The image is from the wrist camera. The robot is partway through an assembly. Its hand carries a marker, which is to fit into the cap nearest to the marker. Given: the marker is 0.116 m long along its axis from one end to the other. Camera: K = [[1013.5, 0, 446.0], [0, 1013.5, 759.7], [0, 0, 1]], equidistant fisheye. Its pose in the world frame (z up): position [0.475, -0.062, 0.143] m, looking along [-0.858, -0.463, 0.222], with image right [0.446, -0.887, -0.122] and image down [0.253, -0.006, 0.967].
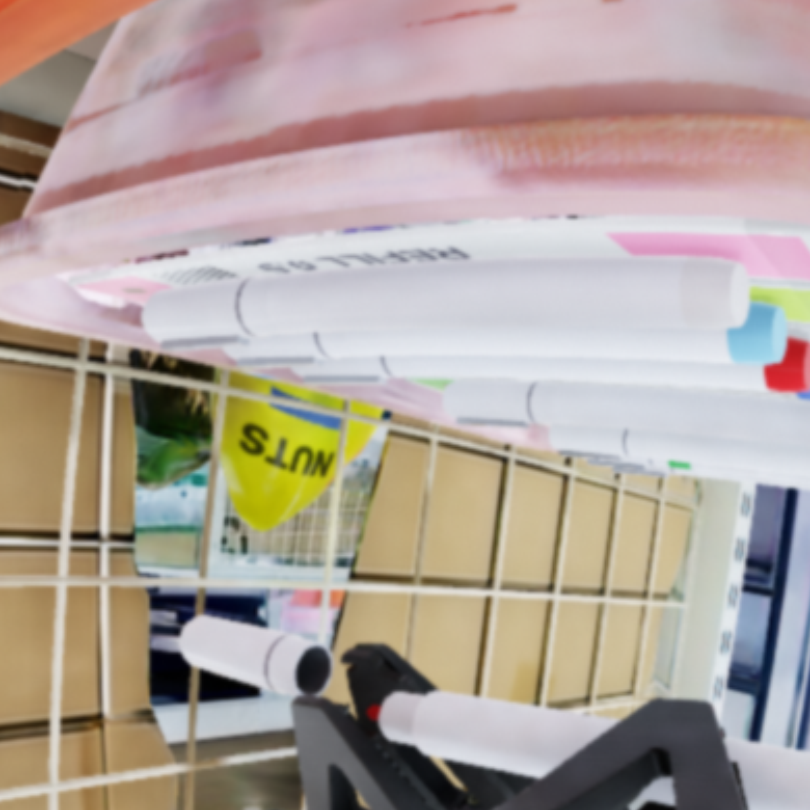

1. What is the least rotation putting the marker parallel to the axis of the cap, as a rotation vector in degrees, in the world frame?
[-2, -5, -3]
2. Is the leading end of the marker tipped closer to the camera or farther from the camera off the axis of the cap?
Farther
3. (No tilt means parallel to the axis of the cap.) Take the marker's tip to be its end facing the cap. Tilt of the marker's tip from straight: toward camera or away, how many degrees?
Away, 3.8°
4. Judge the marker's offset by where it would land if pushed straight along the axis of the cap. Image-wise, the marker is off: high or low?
Low
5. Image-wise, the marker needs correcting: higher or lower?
Higher
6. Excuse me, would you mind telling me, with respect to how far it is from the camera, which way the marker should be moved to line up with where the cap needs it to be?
Farther from the camera
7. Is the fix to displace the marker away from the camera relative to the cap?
Yes
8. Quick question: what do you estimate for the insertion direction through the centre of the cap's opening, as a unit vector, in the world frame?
[-0.89, 0.45, -0.02]
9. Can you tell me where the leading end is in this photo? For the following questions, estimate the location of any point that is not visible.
(368, 711)
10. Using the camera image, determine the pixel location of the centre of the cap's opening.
(313, 671)
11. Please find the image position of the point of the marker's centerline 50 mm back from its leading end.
(567, 747)
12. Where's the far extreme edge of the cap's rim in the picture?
(329, 675)
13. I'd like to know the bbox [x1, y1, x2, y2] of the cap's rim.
[295, 646, 330, 695]
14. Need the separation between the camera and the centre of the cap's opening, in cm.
23.1 cm
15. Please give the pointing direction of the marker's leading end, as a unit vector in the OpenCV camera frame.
[-0.78, -0.16, 0.61]
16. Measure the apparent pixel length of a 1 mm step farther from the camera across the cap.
3.0
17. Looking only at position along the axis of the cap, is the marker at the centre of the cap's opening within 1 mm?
No
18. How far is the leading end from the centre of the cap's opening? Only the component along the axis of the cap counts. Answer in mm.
20.2 mm
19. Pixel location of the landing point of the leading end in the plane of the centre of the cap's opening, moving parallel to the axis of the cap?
(301, 691)
